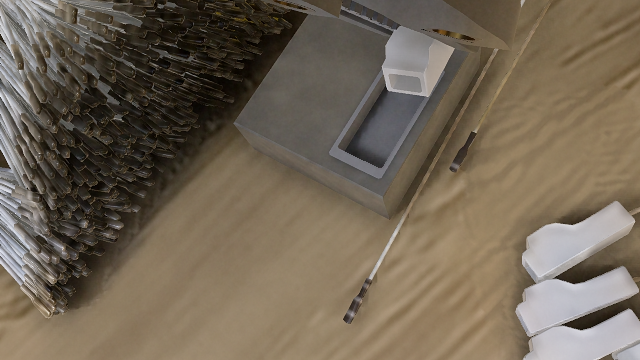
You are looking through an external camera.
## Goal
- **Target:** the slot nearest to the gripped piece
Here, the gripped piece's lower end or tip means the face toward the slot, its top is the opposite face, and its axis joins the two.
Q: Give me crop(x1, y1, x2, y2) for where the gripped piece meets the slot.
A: crop(270, 0, 600, 330)
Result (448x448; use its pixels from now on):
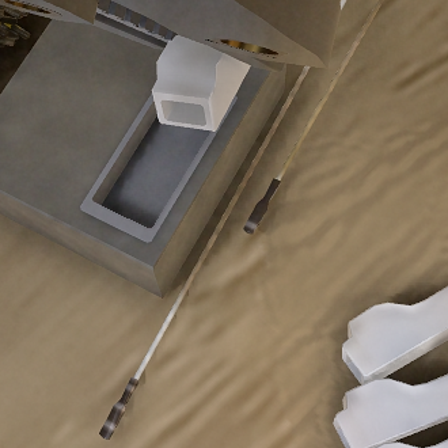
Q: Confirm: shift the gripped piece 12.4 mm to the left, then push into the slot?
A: No. Swing the gripped piece's top 2.4 degrees to the right and 17.6 degrees toward the viewer, pivoting on its lower end. Twist it 8.3 degrees clockwise, as seen from its top. Then make that move, and guide it straight in.
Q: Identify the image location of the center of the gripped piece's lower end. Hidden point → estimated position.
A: (217, 74)
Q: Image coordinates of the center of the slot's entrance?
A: (159, 152)
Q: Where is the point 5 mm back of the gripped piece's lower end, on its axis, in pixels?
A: (213, 50)
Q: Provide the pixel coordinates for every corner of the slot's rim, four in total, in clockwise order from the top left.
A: (166, 80), (226, 104), (151, 229), (90, 200)
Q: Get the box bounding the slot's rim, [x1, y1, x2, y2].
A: [90, 80, 226, 229]
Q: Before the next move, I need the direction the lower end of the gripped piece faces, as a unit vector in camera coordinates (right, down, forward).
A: [0.27, 0.62, 0.74]
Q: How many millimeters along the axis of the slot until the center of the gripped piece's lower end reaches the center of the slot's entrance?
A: 25.7 mm
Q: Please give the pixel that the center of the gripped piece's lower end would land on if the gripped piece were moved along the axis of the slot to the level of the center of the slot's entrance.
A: (221, 148)
